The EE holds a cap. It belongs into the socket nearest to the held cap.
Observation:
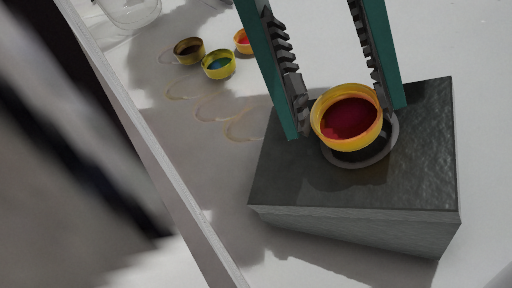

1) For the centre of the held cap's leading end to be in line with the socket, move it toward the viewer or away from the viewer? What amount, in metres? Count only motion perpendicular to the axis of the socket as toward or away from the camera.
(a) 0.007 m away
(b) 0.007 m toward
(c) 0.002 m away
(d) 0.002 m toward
c

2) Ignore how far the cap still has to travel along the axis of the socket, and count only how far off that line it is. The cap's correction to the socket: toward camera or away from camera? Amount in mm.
Away from camera, 2 mm.

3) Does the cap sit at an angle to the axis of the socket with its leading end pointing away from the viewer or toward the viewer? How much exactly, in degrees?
Away, 5°

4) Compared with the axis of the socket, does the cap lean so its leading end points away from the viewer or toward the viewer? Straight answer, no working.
Away

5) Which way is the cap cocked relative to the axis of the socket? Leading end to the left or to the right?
Left

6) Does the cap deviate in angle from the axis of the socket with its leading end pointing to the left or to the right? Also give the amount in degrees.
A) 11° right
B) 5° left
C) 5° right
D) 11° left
B
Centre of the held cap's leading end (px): [349, 125]
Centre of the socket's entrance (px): [357, 133]
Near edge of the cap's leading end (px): [363, 149]
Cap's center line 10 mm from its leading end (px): [344, 111]
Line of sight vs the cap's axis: 34°
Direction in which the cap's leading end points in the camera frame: [0.44, 0.47, 0.76]
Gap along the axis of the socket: 0.010 m
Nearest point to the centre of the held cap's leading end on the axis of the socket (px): [349, 120]
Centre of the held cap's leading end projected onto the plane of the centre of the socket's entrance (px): [357, 137]
